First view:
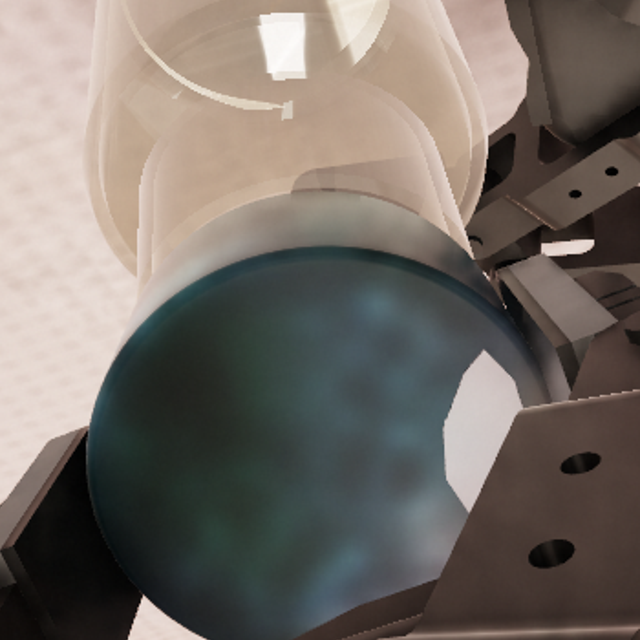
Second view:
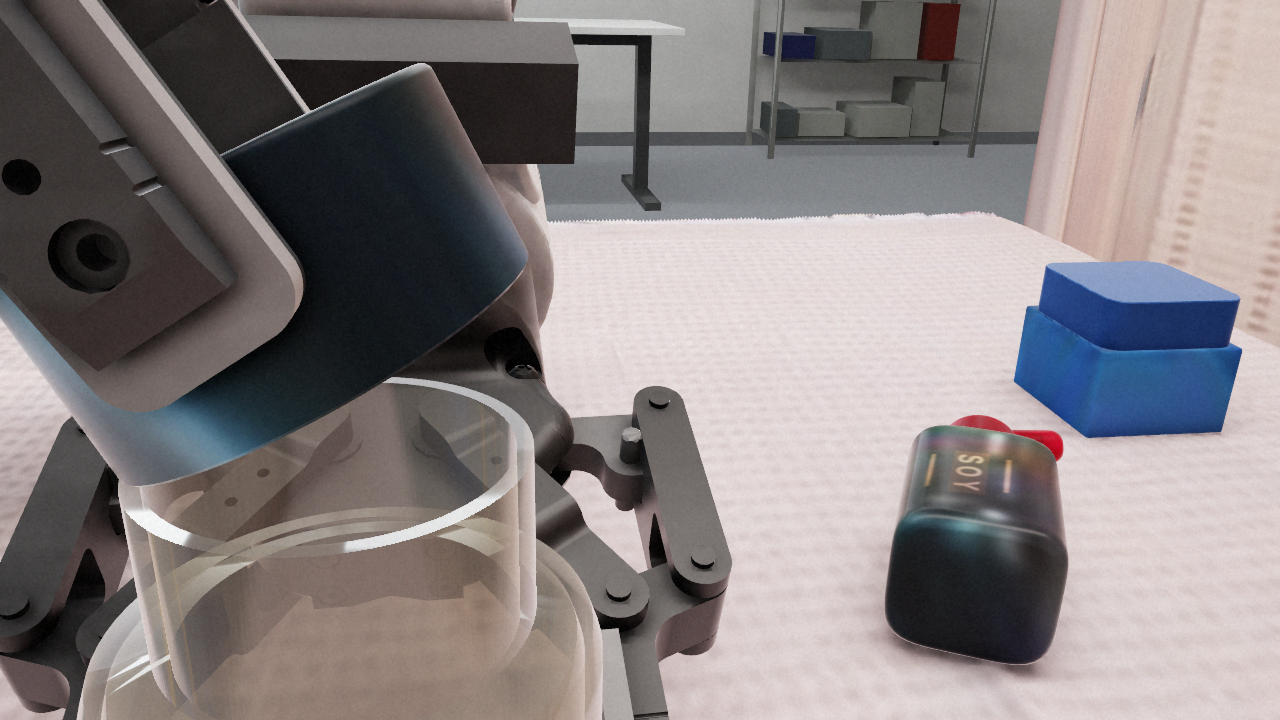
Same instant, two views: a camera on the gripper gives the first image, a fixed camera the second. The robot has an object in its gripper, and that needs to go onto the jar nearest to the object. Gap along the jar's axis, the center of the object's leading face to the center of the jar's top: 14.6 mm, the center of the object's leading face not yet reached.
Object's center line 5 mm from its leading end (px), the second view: [313, 322]
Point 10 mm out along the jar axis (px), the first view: [315, 355]
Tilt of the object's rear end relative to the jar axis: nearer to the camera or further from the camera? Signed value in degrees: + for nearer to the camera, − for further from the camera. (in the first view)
26
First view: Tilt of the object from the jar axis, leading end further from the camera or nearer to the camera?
Further
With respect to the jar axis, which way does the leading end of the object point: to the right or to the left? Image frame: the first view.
Right
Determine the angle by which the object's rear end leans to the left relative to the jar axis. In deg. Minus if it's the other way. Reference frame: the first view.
2
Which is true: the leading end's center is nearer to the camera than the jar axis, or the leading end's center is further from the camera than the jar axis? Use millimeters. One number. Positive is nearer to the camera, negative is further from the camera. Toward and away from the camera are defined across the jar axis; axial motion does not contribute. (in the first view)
-0.8
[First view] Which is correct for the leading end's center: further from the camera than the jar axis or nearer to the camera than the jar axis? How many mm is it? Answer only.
0.8 mm further
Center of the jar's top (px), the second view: [337, 450]
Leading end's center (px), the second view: [332, 354]
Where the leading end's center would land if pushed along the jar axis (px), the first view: [307, 312]
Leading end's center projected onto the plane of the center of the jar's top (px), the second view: [341, 451]
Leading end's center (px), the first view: [317, 381]
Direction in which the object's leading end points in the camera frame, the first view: [-0.01, -0.35, 0.94]
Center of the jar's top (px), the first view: [308, 308]
